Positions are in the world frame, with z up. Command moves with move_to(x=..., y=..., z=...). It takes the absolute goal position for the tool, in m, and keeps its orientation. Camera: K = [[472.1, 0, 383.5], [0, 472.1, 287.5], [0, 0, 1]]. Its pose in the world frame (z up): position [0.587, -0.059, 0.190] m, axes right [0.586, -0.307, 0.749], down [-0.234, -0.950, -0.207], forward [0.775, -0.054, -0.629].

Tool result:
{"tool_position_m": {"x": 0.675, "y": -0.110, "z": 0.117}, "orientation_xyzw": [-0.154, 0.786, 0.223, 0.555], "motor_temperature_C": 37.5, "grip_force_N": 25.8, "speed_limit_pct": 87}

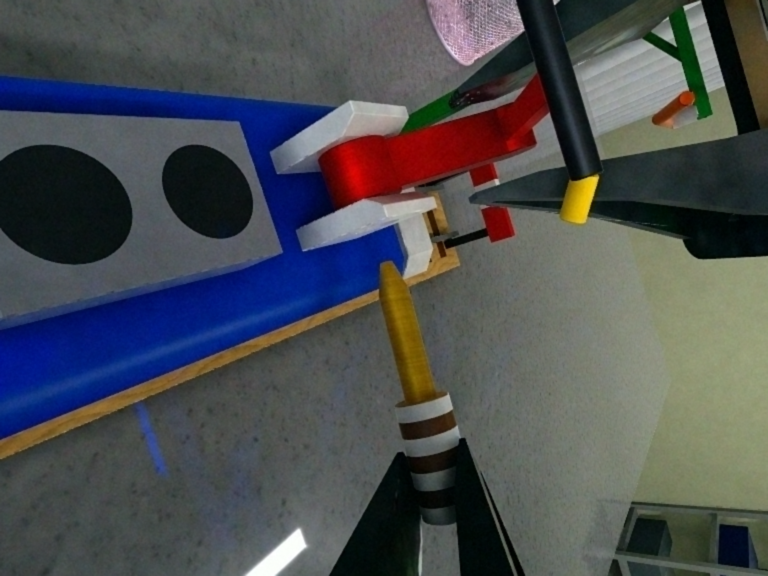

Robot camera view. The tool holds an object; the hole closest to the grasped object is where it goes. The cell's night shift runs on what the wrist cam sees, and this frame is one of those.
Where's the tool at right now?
{"x": 0.675, "y": -0.110, "z": 0.117}
